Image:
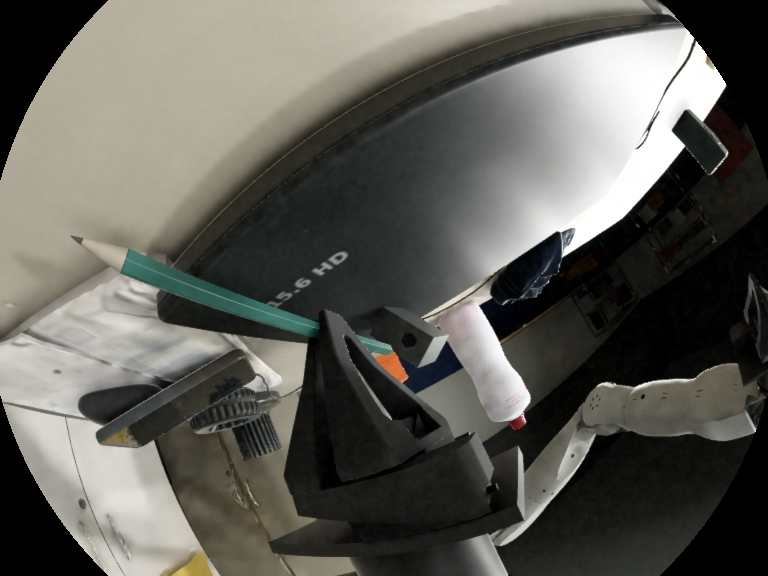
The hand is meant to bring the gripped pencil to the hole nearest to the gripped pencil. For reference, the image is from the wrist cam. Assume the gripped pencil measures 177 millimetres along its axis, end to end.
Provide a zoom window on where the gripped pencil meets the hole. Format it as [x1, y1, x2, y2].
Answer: [340, 300, 440, 400]
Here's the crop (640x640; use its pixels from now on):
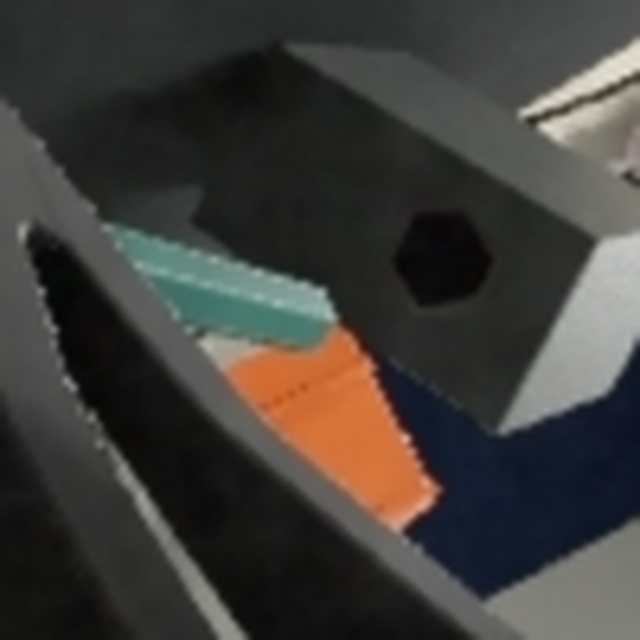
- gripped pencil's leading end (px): (308, 321)
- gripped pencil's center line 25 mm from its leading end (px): (189, 290)
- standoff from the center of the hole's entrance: 23.6 mm
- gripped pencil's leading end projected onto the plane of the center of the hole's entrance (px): (410, 301)

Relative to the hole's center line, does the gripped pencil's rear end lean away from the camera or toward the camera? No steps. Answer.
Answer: toward

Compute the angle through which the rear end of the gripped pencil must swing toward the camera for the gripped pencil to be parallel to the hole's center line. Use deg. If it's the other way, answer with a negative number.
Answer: -6

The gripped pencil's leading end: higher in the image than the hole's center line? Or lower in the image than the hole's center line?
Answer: lower

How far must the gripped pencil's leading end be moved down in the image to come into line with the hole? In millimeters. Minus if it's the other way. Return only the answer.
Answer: -4.0

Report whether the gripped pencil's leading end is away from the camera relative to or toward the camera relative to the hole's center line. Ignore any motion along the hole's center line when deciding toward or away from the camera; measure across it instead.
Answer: away

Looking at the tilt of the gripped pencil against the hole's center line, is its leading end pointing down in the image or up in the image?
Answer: down

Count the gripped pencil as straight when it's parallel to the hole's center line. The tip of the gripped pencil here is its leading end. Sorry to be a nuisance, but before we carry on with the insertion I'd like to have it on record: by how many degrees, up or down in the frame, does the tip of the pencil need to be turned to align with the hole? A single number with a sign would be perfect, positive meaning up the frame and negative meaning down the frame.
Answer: +11°
